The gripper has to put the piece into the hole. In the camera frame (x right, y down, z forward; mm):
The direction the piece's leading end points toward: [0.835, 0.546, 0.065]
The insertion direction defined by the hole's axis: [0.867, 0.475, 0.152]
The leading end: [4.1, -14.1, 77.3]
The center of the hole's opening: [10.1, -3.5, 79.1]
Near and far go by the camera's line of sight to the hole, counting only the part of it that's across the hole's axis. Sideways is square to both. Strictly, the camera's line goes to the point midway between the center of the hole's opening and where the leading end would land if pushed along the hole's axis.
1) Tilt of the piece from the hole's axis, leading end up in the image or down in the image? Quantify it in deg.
Down, 4 degrees
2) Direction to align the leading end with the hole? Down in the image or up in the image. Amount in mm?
Down, 6.3 mm
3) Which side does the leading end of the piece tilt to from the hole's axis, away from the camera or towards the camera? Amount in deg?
Towards, 6 degrees
